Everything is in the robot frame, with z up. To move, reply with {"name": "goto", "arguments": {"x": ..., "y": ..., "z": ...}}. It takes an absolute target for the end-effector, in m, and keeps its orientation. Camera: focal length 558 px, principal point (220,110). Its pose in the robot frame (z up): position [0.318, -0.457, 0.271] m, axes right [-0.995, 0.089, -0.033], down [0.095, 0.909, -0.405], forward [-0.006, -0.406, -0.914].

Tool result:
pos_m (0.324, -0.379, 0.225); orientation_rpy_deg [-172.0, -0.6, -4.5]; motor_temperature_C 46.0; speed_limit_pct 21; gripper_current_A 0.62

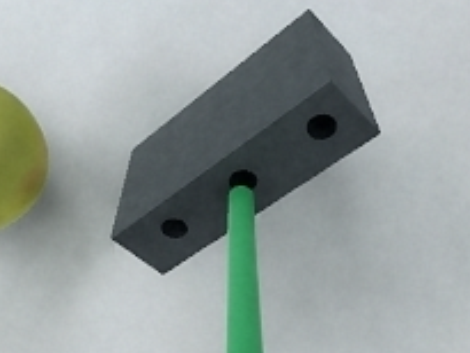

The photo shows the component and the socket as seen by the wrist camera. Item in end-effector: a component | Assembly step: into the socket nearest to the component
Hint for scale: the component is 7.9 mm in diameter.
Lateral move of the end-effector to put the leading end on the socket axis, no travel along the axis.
{"name": "goto", "arguments": {"x": 0.323, "y": -0.379, "z": 0.226}}
